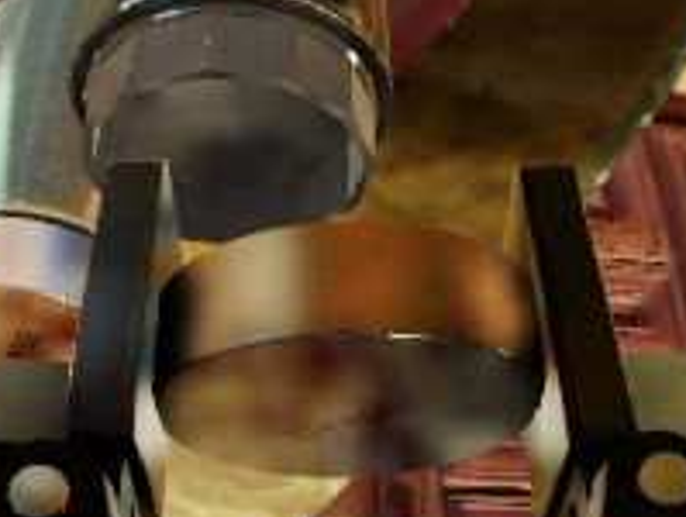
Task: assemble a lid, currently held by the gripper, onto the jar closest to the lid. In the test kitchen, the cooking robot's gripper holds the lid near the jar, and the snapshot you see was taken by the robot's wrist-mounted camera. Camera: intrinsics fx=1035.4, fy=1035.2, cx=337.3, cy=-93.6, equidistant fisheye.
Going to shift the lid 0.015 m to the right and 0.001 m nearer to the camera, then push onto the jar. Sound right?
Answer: Not yet. That move goes the wrong way. Swing the lid's back end 2° nearer to the camera, pivoting on its leading end. Move the lid 0.015 m to the left and 0.001 m nearer to the camera. Then push it straight on.
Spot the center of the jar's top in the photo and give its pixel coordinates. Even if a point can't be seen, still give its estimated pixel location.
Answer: [225, 169]
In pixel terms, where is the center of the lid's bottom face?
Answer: [346, 318]
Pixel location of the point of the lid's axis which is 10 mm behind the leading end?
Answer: [350, 397]
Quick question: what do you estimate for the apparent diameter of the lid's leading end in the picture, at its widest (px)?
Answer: 379 px
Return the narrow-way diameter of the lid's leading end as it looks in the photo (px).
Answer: 169 px
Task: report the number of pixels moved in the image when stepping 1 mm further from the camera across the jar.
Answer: 4.7
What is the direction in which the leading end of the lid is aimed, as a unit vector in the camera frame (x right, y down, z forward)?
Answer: [-0.03, -0.65, 0.76]
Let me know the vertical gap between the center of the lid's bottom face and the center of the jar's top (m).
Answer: 0.021 m
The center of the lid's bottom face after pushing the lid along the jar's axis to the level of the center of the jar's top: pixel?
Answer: [343, 176]
